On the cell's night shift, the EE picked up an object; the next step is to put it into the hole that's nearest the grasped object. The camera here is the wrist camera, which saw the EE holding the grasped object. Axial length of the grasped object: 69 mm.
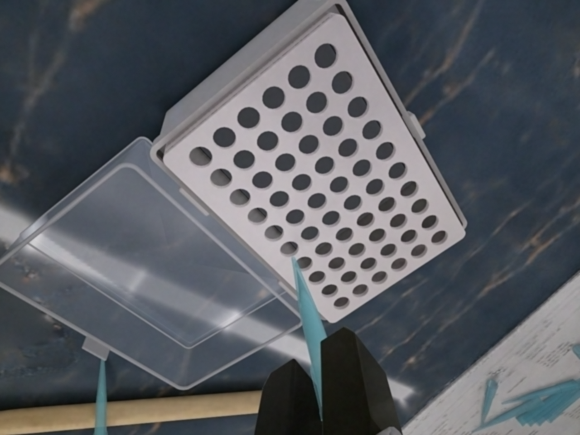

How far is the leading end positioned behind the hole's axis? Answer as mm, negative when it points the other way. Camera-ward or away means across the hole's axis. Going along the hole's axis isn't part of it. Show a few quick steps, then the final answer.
Leading end at (293, 258), hole at (289, 249)
Gap along the axis ≈ 3.8 mm
Pushed straight in, it lands at (291, 252)
Its miss has a component of 3.5 px away from the viewer
Scale that way ≈ 1.95 px/mm
Offset = 3.5 / 1.95 = 1.8 mm
Final answer: +1.8
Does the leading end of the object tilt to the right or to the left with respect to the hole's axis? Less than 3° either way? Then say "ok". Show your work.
Leading end at (293, 258)
30 mm back along its center line: (308, 310)
If it were straight, that would be at (310, 310)
The difference has a component of 2.3 px to the left
At about 2.94 px/mm, that's 2.3 / 2.94 = 0.8 mm
Its tail end leans asin(0.8 / 30) = 2° that way, so its leading end points to the right
Final answer: ok
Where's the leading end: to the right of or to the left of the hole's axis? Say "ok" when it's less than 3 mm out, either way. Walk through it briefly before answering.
Leading end at (293, 258), hole at (289, 249)
Gap along the axis ≈ 3.8 mm
Pushed straight in, it lands at (291, 252)
Its miss has a component of 0.7 px to the right
Scale that way ≈ 2.43 px/mm
Offset = 0.7 / 2.43 = 0.3 mm
Final answer: ok
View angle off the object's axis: 38°
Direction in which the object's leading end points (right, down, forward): [-0.16, -0.51, 0.85]
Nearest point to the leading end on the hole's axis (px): (291, 254)
